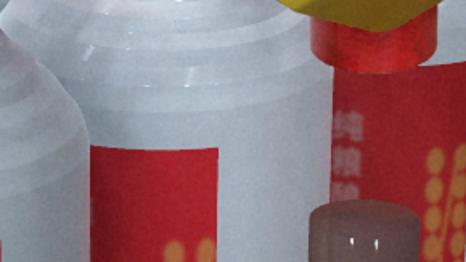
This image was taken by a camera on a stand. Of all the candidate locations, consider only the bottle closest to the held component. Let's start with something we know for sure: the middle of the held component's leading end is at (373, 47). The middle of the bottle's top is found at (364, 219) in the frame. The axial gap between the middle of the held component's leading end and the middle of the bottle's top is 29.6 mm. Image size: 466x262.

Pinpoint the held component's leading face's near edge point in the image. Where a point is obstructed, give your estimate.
(372, 76)

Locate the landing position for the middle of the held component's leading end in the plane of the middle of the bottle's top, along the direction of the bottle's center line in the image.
(367, 218)

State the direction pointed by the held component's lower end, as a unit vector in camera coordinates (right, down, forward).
[-0.01, 0.89, 0.45]

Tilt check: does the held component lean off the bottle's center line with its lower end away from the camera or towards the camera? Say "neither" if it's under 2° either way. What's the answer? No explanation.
Away

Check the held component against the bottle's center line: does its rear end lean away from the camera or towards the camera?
Towards

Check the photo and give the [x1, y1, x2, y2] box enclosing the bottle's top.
[309, 199, 420, 239]

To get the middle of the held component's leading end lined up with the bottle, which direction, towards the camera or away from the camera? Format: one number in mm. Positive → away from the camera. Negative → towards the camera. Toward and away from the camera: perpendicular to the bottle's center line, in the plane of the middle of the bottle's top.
0

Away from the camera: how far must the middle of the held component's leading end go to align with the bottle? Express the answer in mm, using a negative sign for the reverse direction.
0

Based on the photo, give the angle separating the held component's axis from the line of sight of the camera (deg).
64.0°

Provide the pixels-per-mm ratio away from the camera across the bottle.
2.2

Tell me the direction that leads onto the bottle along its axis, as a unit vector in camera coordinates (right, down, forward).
[-0.04, 0.95, 0.32]

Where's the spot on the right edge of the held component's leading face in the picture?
(437, 48)
